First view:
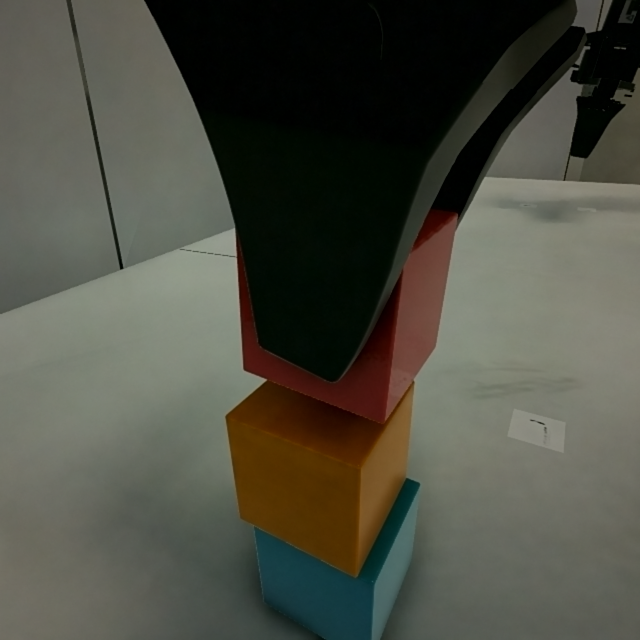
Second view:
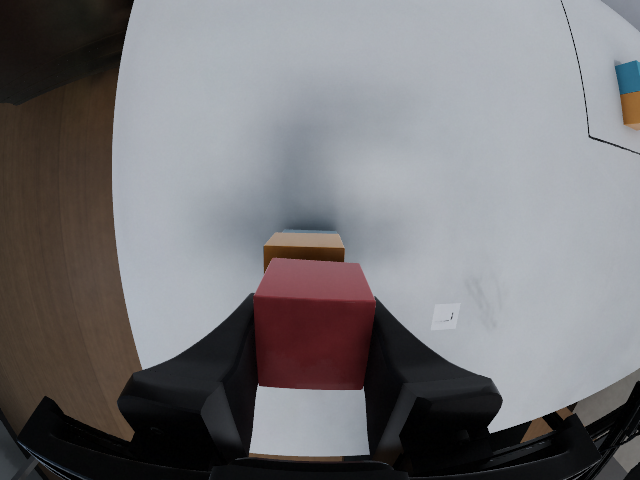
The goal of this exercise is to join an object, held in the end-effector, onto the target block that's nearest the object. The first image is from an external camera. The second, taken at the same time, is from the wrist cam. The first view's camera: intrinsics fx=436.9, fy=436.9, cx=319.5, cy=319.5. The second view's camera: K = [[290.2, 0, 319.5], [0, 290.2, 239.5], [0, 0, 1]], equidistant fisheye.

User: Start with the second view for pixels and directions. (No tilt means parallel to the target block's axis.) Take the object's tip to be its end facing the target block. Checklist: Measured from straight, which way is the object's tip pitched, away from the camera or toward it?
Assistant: The tip is pitched 3° toward the camera.
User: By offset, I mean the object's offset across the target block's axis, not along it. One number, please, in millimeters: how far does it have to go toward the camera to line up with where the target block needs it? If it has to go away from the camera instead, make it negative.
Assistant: +3 mm
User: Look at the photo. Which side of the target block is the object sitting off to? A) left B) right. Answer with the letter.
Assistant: B
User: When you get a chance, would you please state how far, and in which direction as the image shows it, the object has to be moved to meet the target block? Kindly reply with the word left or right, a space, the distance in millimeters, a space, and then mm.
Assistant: left 6 mm
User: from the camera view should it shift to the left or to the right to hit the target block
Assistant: to the left
